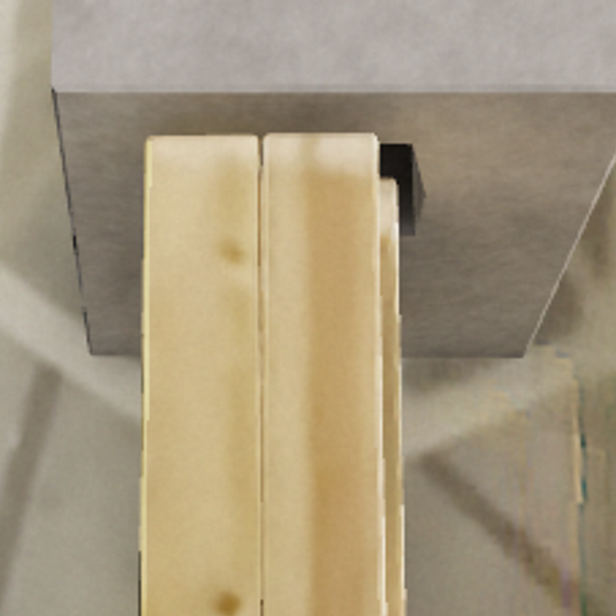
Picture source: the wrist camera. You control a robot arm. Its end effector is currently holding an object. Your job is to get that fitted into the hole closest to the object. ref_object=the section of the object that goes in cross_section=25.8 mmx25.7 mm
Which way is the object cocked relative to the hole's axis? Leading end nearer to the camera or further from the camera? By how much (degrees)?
1.1 degrees nearer

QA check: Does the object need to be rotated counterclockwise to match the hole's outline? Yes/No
No

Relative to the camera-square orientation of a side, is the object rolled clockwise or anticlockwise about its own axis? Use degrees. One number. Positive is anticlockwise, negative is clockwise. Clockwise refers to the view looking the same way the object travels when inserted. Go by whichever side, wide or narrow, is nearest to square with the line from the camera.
0.8

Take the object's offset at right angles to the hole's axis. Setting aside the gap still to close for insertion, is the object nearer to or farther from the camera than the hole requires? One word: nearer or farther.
nearer
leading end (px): (274, 174)
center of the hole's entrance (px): (294, 191)
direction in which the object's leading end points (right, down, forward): [0.01, -0.92, 0.39]
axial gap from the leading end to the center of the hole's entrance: 2.7 mm
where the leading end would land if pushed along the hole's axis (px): (274, 150)
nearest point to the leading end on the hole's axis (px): (295, 215)
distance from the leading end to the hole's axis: 12.9 mm
